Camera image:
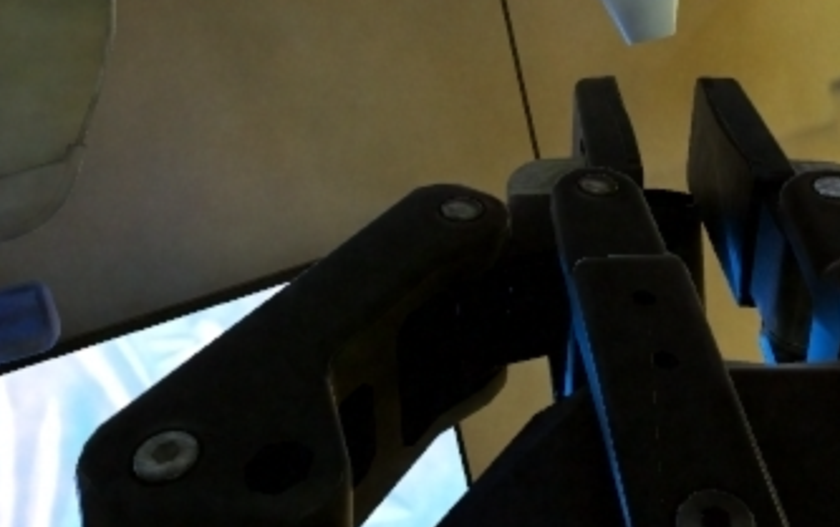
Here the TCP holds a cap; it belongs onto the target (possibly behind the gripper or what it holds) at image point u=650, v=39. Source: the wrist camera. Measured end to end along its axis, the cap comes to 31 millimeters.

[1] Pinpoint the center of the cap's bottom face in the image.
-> (654, 197)
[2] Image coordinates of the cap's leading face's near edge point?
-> (656, 207)
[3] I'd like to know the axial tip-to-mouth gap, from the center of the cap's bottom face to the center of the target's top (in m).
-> 0.0264 m
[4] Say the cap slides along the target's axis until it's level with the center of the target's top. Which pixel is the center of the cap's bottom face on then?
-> (622, 45)
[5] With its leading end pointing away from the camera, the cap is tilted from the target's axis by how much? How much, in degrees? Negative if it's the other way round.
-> 0
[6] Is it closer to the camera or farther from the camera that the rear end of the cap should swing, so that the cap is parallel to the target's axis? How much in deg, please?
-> 0°
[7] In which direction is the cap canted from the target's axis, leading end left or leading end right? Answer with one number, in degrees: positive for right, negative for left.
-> +14
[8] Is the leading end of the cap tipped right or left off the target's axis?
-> Right
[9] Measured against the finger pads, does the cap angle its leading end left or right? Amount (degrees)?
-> Unclear from this view: somewhere between 5° left and 34° right. A closer look or another angle would help.
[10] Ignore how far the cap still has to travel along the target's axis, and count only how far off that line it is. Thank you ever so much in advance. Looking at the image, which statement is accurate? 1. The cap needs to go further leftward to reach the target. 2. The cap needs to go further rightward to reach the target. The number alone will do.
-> 2
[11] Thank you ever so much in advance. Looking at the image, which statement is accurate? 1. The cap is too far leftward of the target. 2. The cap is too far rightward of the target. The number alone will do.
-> 1
